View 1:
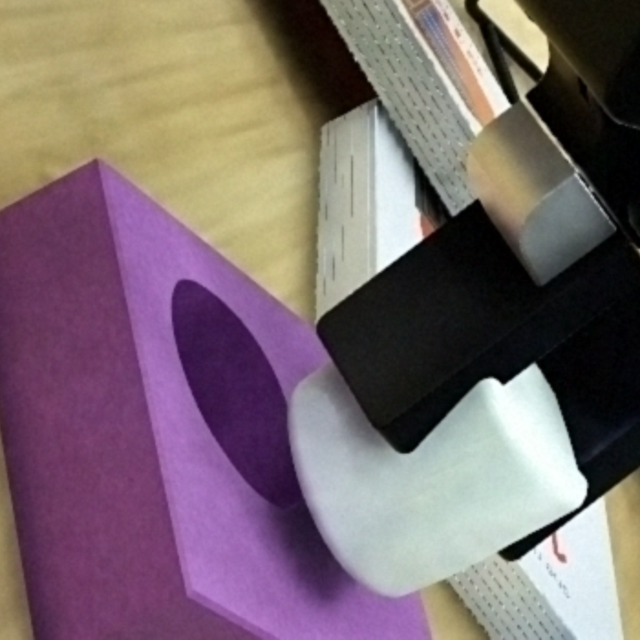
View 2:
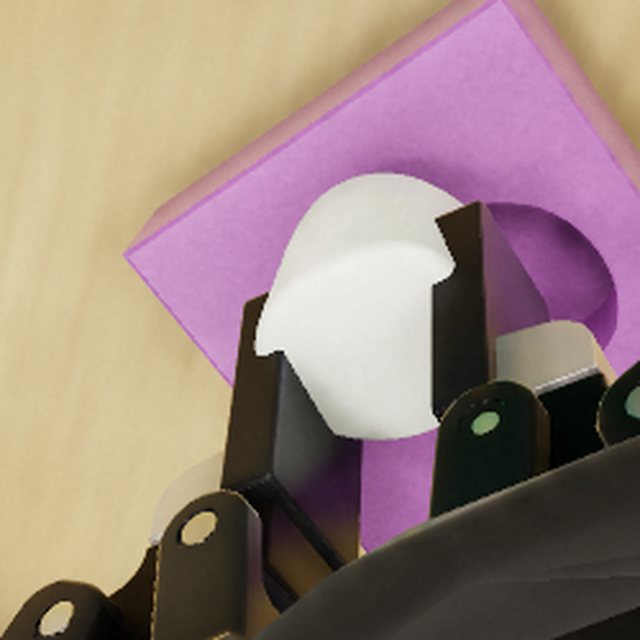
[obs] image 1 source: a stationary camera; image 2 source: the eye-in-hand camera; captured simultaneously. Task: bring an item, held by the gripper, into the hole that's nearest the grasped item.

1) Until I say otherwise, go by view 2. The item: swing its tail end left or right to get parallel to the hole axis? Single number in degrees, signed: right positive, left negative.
0.3
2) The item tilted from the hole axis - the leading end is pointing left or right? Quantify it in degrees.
0.3° right
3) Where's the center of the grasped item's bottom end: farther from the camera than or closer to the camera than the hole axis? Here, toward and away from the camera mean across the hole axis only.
closer
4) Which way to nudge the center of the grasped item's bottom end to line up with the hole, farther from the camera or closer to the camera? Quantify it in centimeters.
0.51 cm farther
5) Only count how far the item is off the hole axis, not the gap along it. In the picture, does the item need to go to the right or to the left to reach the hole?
It needs to go to the right.
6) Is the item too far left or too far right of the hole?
left
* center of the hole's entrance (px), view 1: (238, 392)
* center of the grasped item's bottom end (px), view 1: (334, 496)
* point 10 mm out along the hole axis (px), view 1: (304, 359)
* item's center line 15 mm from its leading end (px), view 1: (437, 447)
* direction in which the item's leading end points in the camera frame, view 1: [-0.87, 0.44, 0.24]
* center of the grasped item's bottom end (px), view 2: (400, 258)
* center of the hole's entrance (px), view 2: (509, 297)
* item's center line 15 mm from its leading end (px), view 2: (386, 302)
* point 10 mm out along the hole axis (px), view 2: (506, 326)
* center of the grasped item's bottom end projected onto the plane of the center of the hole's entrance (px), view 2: (405, 242)
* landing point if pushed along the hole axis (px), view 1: (293, 516)
